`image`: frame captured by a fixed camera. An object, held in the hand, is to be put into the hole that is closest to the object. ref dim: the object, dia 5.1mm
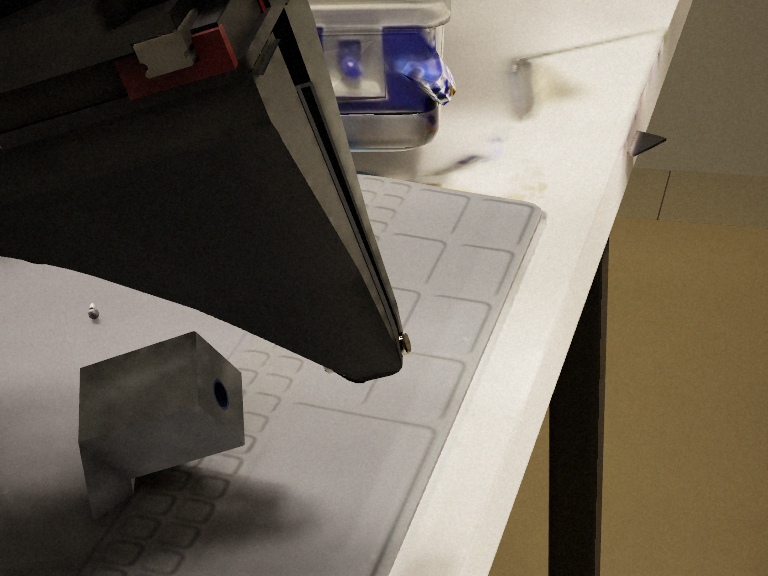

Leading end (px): [325, 363]
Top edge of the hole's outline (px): [217, 381]
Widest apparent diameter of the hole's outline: 27 px
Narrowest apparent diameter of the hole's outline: 11 px
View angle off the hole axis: 66.1 deg
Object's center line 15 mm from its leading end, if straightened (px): [386, 343]
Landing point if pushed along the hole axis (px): [220, 395]
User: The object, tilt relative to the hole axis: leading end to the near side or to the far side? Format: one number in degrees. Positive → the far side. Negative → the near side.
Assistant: -1.8
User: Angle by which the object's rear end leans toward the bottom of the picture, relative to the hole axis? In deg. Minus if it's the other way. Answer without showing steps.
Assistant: 3.1
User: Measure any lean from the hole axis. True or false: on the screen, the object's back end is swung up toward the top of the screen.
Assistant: False
